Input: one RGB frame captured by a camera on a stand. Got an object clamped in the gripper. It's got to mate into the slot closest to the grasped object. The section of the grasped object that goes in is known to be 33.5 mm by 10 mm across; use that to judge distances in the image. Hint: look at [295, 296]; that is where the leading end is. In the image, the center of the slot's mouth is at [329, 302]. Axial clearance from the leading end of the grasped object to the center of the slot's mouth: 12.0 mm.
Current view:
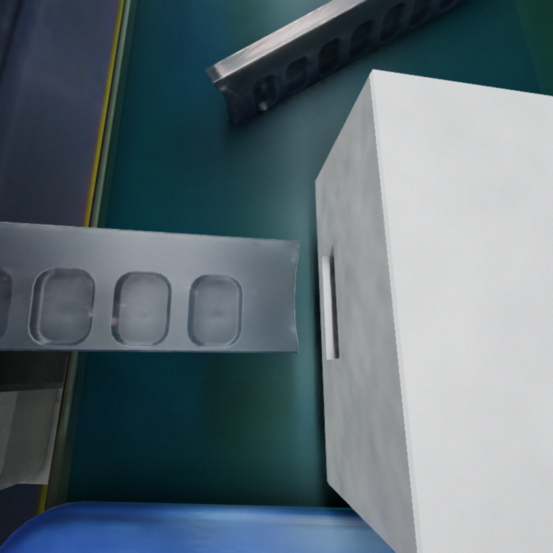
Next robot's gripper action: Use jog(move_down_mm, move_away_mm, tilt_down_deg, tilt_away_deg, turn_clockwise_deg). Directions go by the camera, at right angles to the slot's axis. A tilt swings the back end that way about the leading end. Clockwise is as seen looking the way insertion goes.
jog(1.5, 2.8, 0, 0, -8)
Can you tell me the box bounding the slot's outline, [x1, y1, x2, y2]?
[322, 244, 339, 359]
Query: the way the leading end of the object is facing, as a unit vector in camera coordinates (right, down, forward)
[0.99, 0.04, 0.16]
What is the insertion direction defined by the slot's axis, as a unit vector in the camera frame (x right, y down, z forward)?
[0.99, 0.04, 0.16]
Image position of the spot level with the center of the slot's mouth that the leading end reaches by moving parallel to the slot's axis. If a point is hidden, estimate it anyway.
[332, 298]
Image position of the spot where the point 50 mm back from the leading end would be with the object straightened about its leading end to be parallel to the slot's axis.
[125, 291]
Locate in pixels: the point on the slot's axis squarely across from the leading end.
[293, 301]
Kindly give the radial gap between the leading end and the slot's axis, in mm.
3.2 mm
